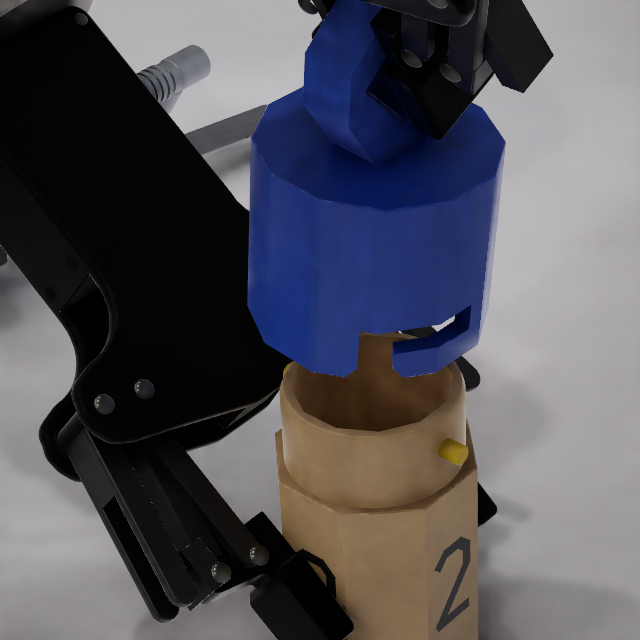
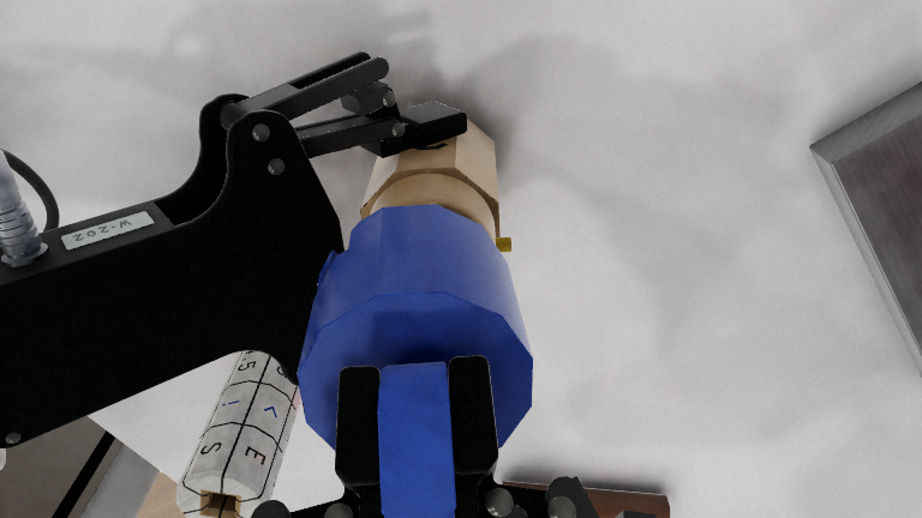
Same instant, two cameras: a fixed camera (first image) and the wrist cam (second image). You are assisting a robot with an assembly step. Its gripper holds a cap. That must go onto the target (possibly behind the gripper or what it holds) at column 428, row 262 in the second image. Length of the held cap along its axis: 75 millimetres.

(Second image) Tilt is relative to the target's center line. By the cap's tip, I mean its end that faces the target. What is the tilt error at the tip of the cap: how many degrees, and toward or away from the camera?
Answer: 3° away from the camera

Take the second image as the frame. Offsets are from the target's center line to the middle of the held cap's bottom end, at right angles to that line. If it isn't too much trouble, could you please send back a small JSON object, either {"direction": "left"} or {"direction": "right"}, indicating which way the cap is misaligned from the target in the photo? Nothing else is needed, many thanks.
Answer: {"direction": "left"}

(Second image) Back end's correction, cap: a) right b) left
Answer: b

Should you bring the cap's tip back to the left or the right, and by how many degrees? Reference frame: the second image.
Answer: The right, 4°

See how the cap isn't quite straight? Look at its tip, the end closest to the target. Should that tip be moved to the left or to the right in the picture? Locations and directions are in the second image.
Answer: Right

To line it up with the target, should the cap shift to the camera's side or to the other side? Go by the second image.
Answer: the other side

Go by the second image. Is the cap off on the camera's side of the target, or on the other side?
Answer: the camera's side

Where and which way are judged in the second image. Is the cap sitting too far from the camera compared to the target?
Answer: No
